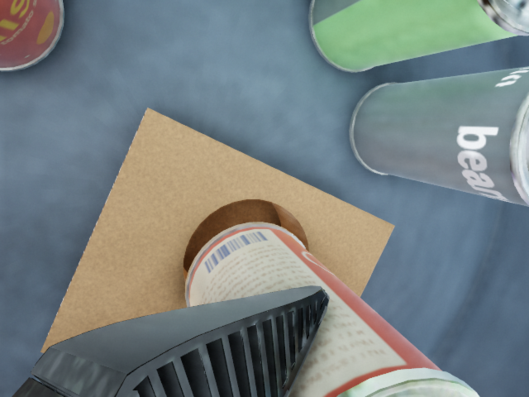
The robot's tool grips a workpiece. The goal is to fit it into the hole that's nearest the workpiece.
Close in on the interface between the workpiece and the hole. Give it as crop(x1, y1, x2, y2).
crop(80, 107, 370, 397)
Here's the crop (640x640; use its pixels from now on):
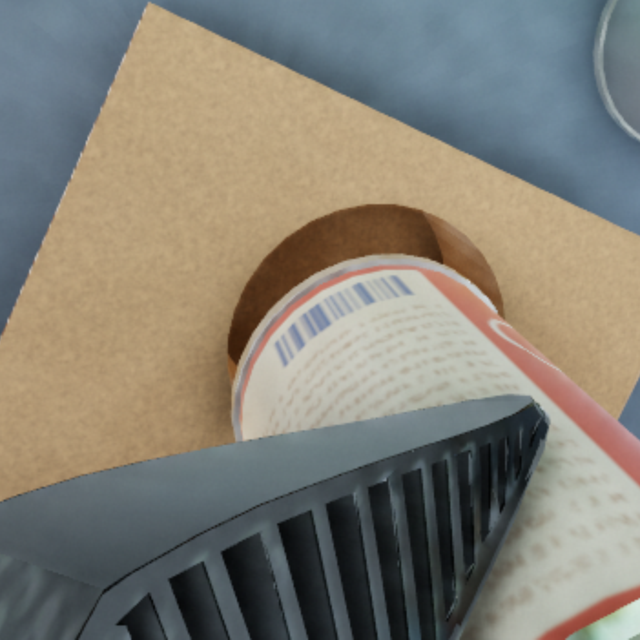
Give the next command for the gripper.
Tilt the workpiece's rear end 3.2° up in the image, pivoting on its leading end. Move the workpiece 1.0 mm right and 6.3 mm up in the image. Then push it straight in.
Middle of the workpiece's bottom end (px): (376, 390)
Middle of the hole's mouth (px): (373, 344)
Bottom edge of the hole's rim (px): (374, 475)
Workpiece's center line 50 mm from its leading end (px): (491, 573)
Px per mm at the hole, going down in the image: 5.2
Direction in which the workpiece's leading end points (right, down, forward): [-0.32, -0.25, 0.92]
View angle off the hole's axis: 25.9°
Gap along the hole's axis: 5.8 mm
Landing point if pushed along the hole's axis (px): (367, 377)
